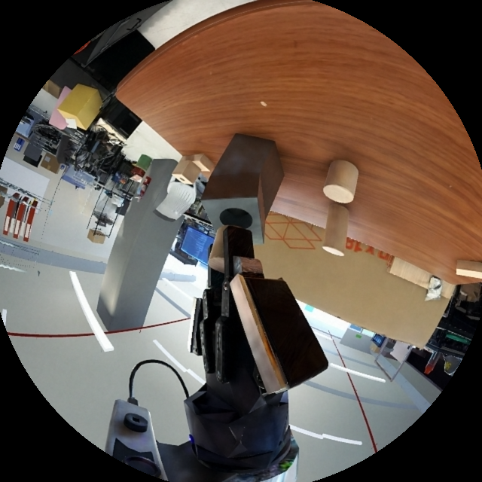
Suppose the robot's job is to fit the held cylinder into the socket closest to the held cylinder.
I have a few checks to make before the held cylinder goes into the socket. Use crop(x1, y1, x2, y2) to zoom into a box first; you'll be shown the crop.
crop(180, 170, 280, 270)
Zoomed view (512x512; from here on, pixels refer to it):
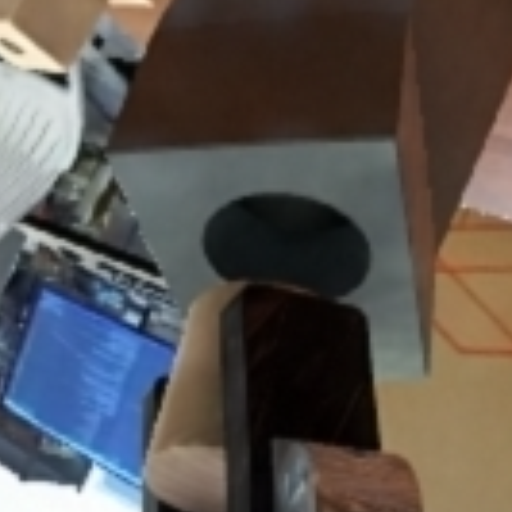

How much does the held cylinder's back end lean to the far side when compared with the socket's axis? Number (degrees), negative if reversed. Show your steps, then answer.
Leading end at (271, 334)
10 mm back along its center line: (259, 383)
If it were straight, that would be at (262, 384)
The difference has a component of 0.5 px to the near side
At about 3.15 px/mm, that's 0.5 / 3.15 = 0.2 mm
Its back end leans asin(0.2 / 10) = 1° that way, so its leading end points to the far side
Answer: -1

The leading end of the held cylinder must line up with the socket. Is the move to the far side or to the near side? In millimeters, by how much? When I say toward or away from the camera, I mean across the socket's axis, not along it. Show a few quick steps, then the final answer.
Leading end at (271, 334), socket at (286, 253)
Gap along the axis ≈ 13.5 mm
Pushed straight in, it lands at (283, 271)
Its miss has a component of 18.3 px to the far side
Scale that way ≈ 3.59 px/mm
Offset = 18.3 / 3.59 = 5.1 mm
Answer: near side, 5.1 mm
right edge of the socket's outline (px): (371, 269)
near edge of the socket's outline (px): (297, 195)
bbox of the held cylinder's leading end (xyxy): [189, 278, 355, 381]
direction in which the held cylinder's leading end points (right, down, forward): [0.17, -0.82, 0.55]
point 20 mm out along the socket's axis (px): (267, 349)
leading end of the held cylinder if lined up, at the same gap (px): (274, 316)
